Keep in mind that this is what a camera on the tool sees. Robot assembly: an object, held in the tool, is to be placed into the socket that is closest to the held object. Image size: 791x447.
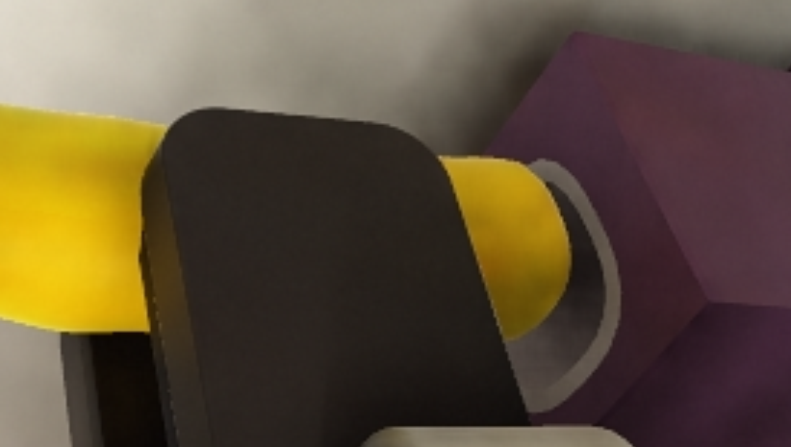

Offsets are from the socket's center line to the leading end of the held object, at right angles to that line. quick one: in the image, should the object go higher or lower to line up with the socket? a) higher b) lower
b

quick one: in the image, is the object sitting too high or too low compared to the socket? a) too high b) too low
a

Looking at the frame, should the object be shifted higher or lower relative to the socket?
Lower

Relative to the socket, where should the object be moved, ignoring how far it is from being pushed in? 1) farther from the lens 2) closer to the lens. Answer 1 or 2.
1

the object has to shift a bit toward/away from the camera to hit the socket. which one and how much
away, 7.4 mm
